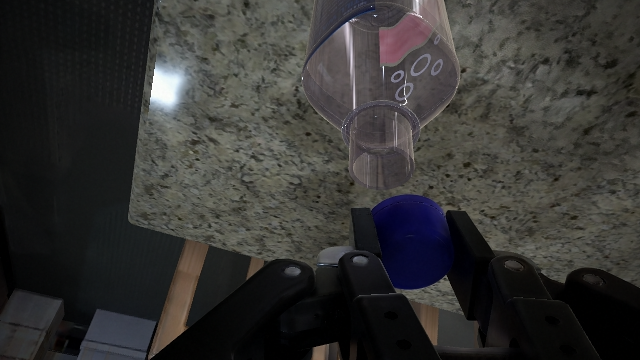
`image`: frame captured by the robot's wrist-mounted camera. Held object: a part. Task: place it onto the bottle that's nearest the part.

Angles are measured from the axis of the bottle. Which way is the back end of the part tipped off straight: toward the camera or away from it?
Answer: The back end is tipped toward the camera.

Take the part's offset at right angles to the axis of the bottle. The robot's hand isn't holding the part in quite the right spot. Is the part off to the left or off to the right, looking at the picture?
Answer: It's off to the right.

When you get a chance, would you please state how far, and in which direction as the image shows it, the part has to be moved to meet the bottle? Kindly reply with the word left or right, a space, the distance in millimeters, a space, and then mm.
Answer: left 7.8 mm

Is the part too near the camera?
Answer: No

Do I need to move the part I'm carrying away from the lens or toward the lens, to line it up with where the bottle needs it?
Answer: I need to move it toward the lens.

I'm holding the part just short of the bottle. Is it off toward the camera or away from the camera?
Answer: It's off away from the camera.

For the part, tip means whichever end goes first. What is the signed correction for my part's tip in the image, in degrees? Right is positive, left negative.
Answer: 4.6°

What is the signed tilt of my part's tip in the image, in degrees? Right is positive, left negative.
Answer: -4.6°

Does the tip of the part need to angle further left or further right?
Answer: Further right
